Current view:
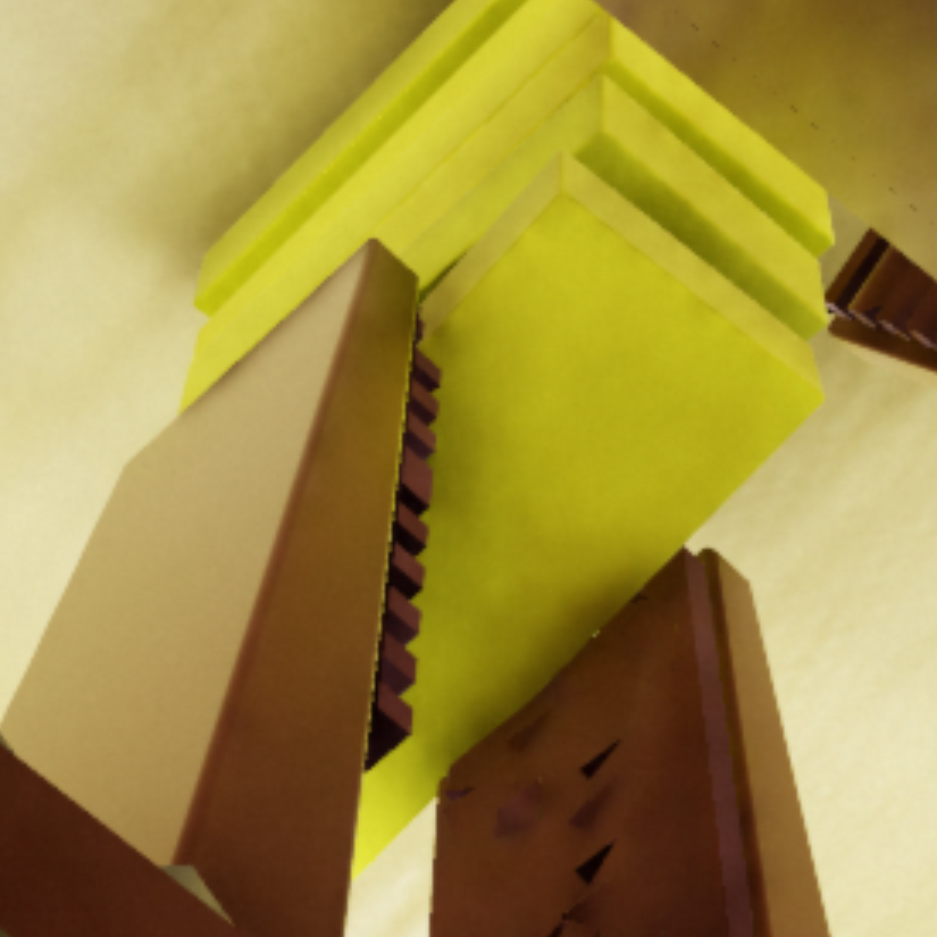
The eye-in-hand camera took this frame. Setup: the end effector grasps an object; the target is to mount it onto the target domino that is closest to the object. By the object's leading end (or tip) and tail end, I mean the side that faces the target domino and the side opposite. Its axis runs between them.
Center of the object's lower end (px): (449, 505)
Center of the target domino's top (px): (466, 441)
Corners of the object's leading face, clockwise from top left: (560, 145), (814, 346), (351, 823), (102, 657)
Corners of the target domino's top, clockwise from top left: (119, 550), (600, 125), (835, 326), (352, 709)
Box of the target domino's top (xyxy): [119, 125, 835, 709]
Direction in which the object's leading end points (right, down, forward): [-0.02, -0.39, 0.92]
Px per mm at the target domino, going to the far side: 12.4
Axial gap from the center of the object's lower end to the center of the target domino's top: 6 mm
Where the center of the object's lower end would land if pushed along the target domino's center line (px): (453, 443)

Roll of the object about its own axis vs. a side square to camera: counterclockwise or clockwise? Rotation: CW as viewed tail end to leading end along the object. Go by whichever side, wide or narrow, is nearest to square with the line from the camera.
Clockwise

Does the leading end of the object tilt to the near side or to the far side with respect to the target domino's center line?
Far side

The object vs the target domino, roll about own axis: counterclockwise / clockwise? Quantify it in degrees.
Counterclockwise, 4°

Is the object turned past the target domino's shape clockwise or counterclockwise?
counterclockwise

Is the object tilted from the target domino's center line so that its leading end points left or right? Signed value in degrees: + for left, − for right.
0
